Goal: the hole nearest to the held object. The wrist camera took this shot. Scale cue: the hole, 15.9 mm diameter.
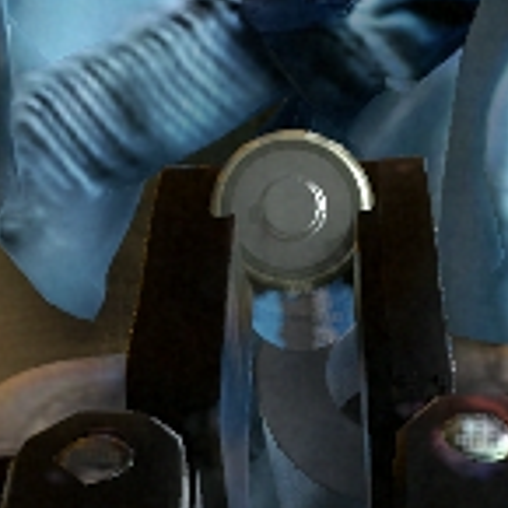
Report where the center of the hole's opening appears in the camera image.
[389, 372]

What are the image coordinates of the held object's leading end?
[301, 288]

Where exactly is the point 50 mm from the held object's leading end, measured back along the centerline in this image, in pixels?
[291, 205]

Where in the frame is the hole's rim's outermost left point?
[326, 374]

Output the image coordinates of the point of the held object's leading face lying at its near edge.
[303, 351]

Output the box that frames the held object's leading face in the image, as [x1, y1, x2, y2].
[238, 226, 364, 351]

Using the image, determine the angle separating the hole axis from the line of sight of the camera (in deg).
19°

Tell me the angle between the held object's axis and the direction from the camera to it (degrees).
8°

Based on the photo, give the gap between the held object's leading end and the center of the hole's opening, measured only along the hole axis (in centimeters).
3.30 cm

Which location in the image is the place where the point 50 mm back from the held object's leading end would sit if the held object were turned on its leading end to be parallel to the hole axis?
[279, 74]

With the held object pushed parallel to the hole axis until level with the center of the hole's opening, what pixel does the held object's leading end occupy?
[310, 382]

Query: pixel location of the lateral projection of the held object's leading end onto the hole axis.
[391, 275]

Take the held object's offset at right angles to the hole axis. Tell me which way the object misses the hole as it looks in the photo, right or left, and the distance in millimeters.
Left, 10.0 millimeters

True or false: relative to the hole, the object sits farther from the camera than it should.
False

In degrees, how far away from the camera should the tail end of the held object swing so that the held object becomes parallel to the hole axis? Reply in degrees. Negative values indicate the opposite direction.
14

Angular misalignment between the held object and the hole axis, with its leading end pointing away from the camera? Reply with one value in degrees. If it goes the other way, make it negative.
14

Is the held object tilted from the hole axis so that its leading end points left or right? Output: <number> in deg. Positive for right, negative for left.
-1
